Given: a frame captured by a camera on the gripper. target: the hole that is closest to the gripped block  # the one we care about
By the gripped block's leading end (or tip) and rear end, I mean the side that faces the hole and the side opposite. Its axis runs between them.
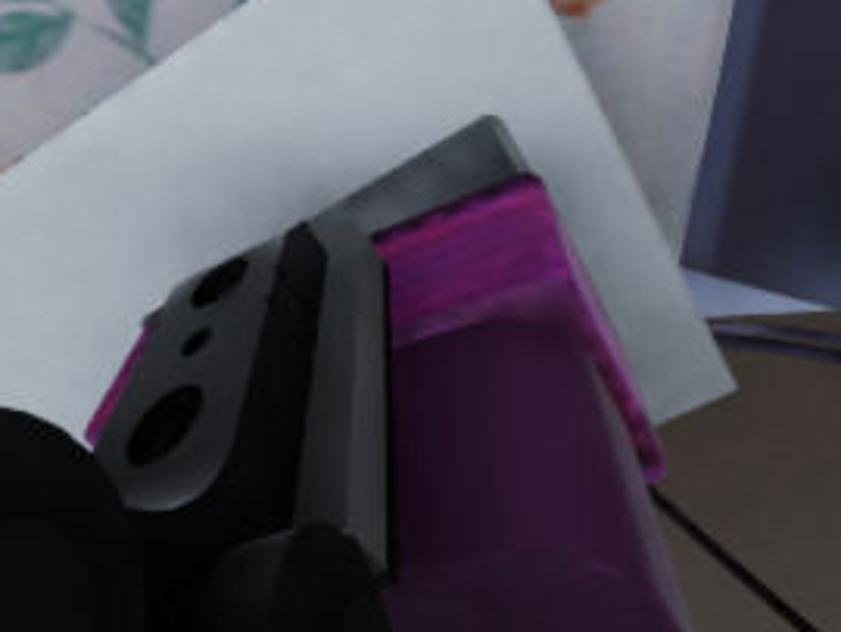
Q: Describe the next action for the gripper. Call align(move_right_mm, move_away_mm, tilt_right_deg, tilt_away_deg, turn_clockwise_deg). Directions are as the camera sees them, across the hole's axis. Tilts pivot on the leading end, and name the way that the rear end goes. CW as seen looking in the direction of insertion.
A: align(-0.3, 0.4, 8, -9, -2)

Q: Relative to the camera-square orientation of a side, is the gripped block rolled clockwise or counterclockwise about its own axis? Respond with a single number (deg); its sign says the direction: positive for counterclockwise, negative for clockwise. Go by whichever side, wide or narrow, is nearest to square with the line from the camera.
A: +35
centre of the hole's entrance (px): (363,305)
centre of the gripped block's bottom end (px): (367,338)
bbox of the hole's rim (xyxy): [134, 107, 597, 458]
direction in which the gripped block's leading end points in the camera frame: [0.13, -0.52, 0.85]
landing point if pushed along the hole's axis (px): (365,303)
